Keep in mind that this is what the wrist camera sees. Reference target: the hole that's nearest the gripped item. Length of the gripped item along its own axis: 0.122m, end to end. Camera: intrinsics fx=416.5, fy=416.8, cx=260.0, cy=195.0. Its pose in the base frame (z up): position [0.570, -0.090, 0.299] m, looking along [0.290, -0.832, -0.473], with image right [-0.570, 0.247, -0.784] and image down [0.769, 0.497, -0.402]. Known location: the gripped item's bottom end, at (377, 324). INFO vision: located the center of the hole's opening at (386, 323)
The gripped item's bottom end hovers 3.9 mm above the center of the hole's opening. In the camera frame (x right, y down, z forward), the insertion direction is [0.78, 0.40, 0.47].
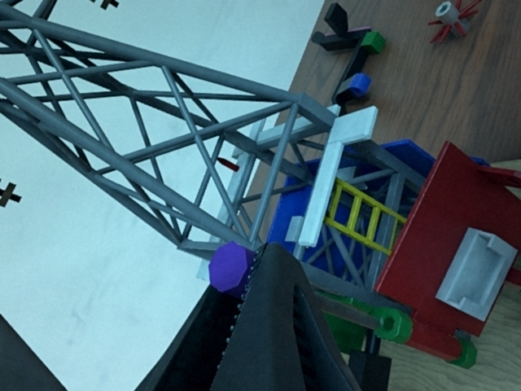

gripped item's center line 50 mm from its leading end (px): (333, 307)
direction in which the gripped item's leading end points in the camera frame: [0.58, 0.37, 0.72]
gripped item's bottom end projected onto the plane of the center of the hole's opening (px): (382, 326)
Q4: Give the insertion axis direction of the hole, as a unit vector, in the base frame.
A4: [0.00, 0.00, -1.00]
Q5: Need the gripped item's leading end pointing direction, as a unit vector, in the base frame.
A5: [0.16, -0.27, -0.95]
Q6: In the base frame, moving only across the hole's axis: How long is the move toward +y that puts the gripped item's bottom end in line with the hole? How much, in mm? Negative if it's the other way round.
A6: 0
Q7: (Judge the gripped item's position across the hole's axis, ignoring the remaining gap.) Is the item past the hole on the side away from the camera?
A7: Yes
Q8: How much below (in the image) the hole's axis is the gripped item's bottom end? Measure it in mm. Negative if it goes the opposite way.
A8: 3
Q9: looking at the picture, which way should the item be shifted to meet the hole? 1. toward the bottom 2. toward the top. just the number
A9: 2
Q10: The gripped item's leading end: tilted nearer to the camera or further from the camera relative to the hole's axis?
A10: further
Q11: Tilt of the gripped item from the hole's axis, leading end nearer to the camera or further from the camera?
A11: further
